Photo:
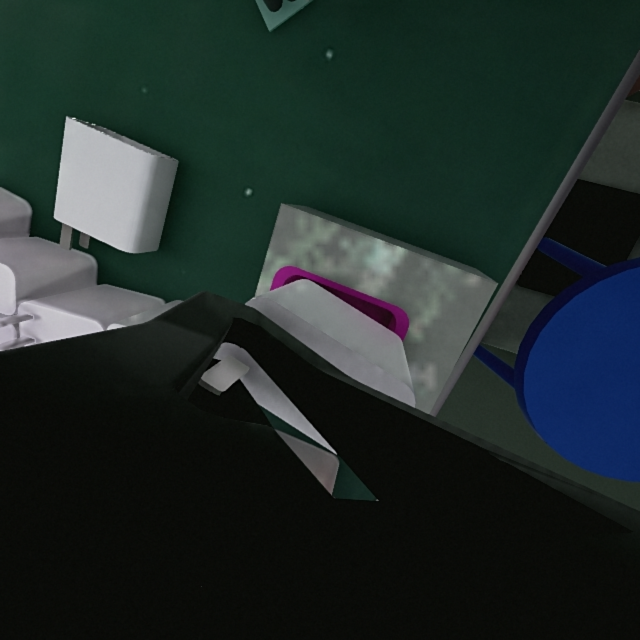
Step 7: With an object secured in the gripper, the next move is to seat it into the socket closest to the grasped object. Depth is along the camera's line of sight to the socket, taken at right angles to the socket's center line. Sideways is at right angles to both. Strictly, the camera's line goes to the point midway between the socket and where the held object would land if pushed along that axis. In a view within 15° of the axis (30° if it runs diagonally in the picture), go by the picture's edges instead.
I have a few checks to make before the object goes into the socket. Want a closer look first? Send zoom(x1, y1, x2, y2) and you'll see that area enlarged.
zoom(230, 230, 500, 500)
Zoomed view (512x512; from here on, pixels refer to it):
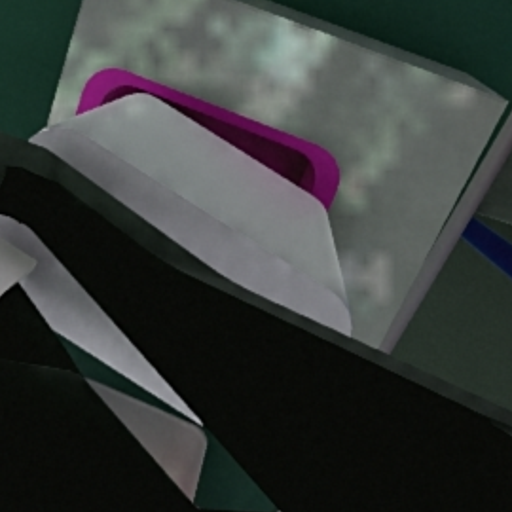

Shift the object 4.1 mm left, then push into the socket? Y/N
No. Tilt the object's rear end 5° to the far side, pivoting on its leading end. Roll it 11° counterclockwise, as seen from its rear end. Then make that move, and guide it straight in.
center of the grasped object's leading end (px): (200,200)
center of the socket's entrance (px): (194,173)
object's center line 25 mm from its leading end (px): (182,235)
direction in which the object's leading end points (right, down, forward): [0.16, -0.20, 0.97]
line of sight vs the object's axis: 16°
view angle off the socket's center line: 19°
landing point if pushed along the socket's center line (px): (210,181)
